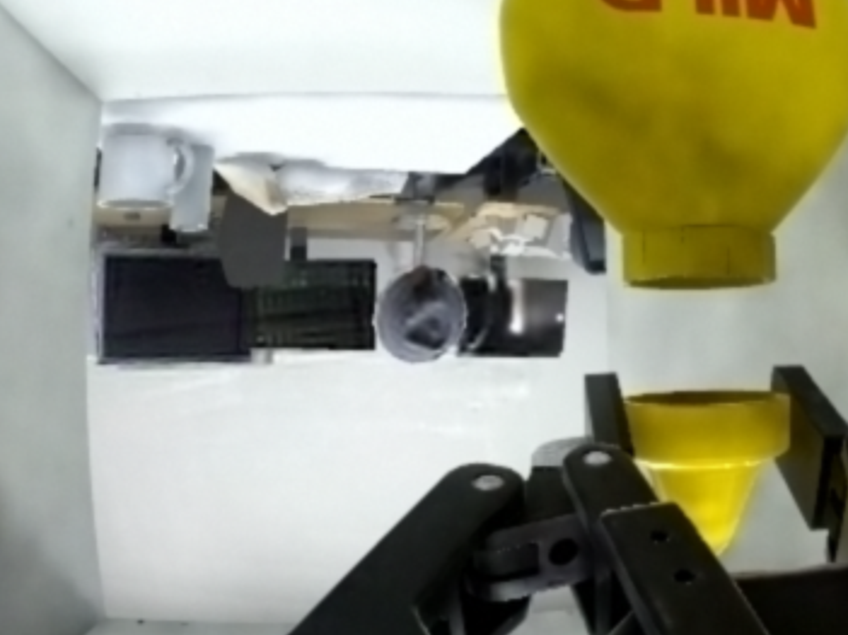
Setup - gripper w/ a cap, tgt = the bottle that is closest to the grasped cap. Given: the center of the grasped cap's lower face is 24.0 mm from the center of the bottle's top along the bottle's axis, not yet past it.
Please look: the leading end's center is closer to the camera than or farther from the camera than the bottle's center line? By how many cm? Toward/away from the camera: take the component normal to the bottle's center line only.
Unclear from this view: somewhere between 0.60 cm closer and 1.60 cm farther. I'd look again from closer, or from another side.
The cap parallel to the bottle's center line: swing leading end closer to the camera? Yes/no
No
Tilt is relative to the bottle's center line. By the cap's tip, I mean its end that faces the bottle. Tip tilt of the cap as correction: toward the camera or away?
As correction, the tip should be tilted 2° away from the camera.
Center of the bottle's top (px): (698, 283)
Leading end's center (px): (701, 397)
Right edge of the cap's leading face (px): (789, 394)
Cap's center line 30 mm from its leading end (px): (703, 531)
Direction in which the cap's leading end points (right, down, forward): [-0.03, -1.00, 0.00]
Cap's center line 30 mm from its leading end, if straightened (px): (702, 532)
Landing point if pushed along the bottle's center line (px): (699, 286)
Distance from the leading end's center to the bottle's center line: 0.62 cm
